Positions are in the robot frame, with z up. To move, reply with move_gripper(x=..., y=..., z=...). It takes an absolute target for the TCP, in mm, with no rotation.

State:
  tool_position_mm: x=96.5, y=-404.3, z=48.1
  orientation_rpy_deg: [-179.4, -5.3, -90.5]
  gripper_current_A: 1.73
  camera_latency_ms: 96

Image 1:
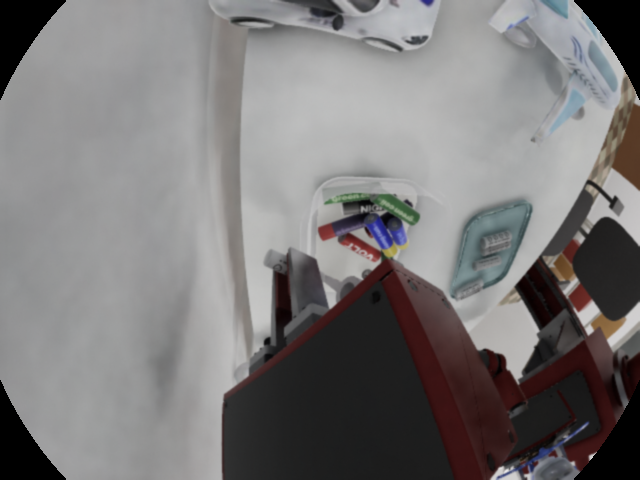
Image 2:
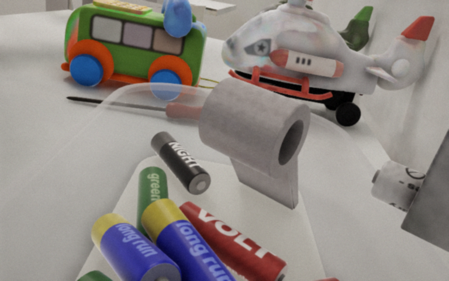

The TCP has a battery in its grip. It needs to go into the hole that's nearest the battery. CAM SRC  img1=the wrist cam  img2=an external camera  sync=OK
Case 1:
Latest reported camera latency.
96 ms
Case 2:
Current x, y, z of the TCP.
x=96.5, y=-404.3, z=48.1
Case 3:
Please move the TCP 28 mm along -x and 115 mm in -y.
move_gripper(x=68.5, y=-519.3, z=48.1)
